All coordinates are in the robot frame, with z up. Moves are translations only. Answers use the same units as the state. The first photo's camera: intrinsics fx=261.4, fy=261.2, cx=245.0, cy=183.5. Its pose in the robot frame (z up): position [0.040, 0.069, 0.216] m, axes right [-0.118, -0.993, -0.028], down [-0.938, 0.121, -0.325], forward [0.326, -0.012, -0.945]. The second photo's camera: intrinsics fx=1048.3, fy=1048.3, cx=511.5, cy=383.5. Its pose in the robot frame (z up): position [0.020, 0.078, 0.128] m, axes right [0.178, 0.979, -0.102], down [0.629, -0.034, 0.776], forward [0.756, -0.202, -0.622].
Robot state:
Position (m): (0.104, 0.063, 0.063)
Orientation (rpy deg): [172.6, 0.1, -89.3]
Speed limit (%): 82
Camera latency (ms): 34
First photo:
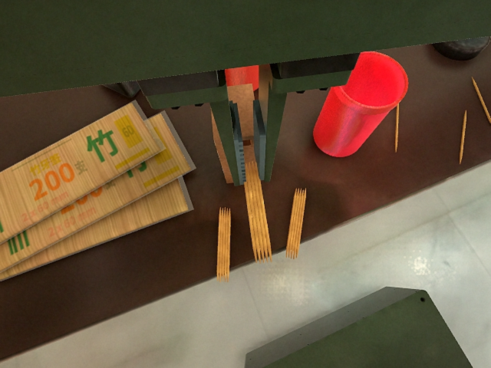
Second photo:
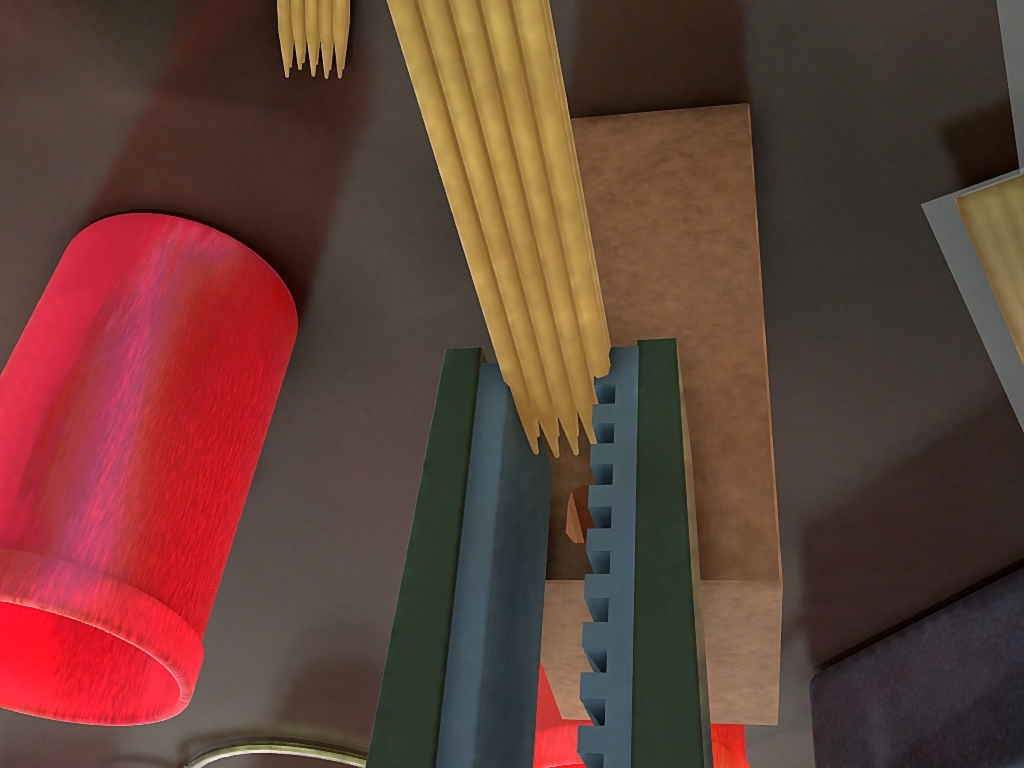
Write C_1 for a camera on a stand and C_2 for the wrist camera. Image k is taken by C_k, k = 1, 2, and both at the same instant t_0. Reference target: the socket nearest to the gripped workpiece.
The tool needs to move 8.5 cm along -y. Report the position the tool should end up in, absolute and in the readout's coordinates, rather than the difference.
(0.104, -0.022, 0.063)
